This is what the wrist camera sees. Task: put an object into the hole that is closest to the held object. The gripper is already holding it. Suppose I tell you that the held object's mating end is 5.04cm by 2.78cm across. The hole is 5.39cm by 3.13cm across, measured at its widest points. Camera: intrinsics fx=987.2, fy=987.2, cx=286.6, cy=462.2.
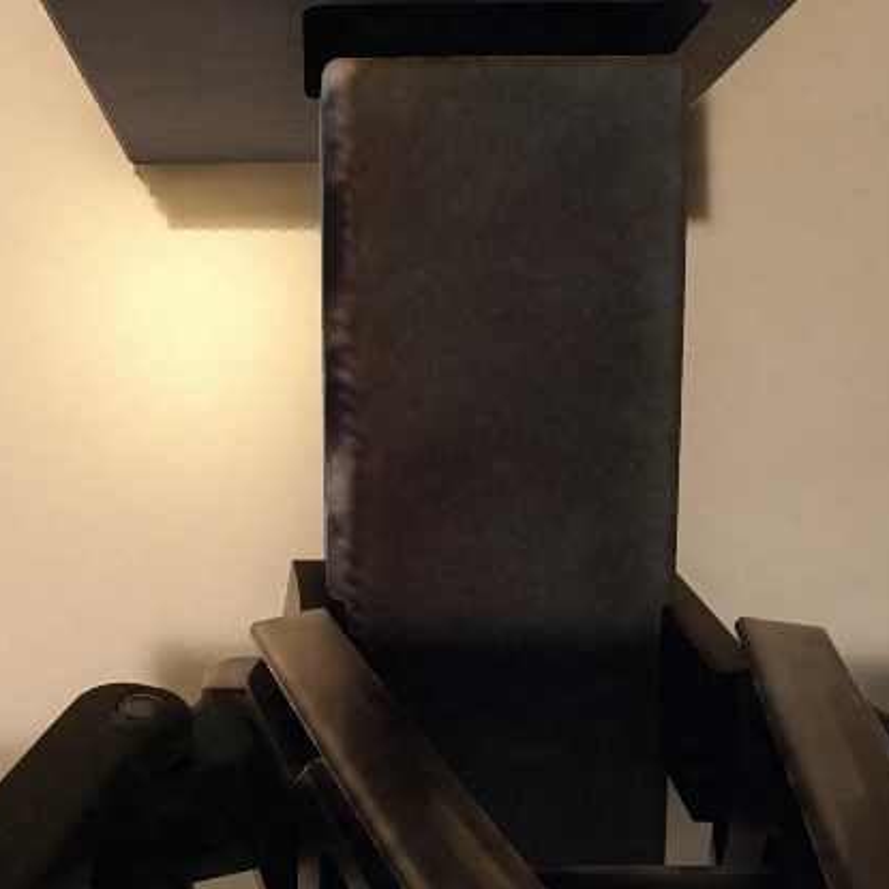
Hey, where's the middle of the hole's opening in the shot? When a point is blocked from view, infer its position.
(488, 54)

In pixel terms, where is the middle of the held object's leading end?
(490, 77)

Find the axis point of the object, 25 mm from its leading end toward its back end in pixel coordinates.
(488, 250)

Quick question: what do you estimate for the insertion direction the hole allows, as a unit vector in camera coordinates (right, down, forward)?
[0.00, -1.00, 0.03]

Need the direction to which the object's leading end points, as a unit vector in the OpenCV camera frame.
[-0.01, -0.99, -0.12]

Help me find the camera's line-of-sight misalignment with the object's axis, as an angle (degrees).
76

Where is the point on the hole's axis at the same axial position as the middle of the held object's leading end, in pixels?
(488, 72)

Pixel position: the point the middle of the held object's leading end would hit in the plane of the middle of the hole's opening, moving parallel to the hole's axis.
(490, 60)

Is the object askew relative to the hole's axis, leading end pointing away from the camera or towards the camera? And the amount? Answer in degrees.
8 deg towards

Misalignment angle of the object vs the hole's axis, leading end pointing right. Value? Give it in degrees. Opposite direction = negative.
1

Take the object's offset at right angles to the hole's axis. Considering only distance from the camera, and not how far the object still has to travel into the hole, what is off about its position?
It is too far from the camera

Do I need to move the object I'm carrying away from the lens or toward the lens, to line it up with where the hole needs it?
I need to move it toward the lens.

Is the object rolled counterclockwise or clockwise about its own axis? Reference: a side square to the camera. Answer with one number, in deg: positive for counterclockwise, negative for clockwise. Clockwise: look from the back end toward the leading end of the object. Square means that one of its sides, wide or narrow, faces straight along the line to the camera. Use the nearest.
-11
